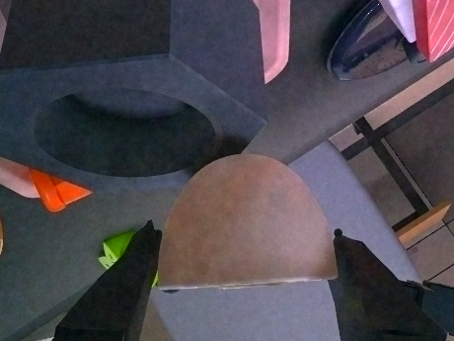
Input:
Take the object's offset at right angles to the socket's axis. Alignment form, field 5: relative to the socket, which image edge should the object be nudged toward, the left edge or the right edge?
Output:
Left edge
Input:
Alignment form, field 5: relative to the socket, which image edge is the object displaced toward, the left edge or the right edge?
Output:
Right edge
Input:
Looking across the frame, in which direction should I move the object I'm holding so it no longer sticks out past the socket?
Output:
To the left.
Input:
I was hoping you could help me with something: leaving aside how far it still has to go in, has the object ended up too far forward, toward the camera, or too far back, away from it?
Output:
back
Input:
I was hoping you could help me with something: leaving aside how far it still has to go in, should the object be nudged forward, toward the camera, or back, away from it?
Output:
forward
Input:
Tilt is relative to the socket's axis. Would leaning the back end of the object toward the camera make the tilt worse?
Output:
No
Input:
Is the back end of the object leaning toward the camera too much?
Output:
No
